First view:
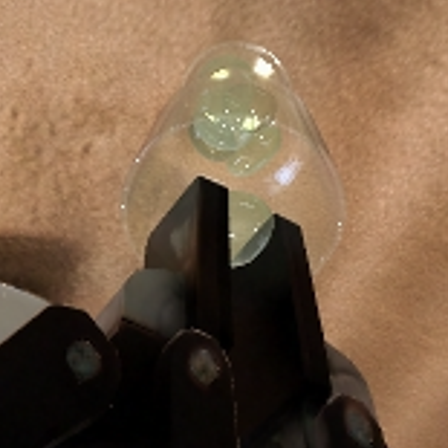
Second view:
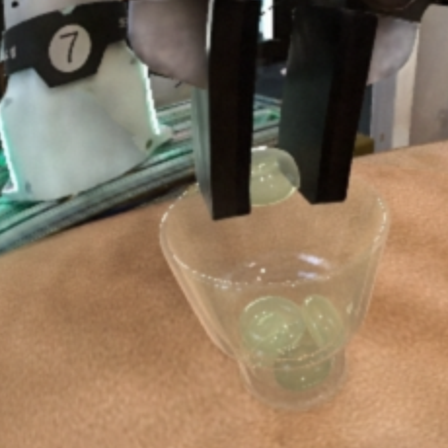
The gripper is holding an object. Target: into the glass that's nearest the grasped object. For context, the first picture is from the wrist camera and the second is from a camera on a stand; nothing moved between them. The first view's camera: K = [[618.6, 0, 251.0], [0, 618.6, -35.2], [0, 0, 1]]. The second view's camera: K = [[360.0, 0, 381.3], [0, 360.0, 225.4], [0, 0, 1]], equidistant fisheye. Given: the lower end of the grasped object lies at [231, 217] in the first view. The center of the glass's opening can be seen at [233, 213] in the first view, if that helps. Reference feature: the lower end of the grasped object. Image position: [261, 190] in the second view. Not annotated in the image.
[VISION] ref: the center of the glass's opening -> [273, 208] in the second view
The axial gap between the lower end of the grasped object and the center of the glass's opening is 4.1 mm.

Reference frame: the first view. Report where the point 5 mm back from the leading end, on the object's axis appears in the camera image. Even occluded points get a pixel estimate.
[231, 234]
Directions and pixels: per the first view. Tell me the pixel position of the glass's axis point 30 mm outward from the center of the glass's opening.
[230, 325]
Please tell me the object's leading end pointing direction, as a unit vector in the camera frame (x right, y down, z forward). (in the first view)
[-0.03, -0.33, 0.94]
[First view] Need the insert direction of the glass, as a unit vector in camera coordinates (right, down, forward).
[-0.01, -0.29, 0.96]
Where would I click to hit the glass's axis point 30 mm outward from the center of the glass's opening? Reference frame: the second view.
[265, 69]
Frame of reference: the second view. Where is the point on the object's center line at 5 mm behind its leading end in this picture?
[260, 168]
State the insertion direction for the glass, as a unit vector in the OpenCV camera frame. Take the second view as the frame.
[-0.08, 0.84, 0.54]
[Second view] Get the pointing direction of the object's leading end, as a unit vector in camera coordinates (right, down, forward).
[-0.12, 0.84, 0.53]
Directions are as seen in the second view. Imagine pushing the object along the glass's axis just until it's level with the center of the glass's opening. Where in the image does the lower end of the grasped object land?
[263, 206]
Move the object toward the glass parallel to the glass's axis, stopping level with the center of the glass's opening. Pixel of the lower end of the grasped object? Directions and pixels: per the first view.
[231, 205]
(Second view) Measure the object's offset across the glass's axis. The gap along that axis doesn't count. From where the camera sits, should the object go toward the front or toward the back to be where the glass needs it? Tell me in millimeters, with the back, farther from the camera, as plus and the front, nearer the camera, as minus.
-1.1 mm
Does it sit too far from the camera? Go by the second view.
Yes.
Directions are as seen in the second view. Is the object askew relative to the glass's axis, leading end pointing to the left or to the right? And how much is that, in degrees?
3° left
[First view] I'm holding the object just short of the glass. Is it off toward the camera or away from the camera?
It's off toward the camera.
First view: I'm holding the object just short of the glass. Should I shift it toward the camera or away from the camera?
I should shift it away from the camera.
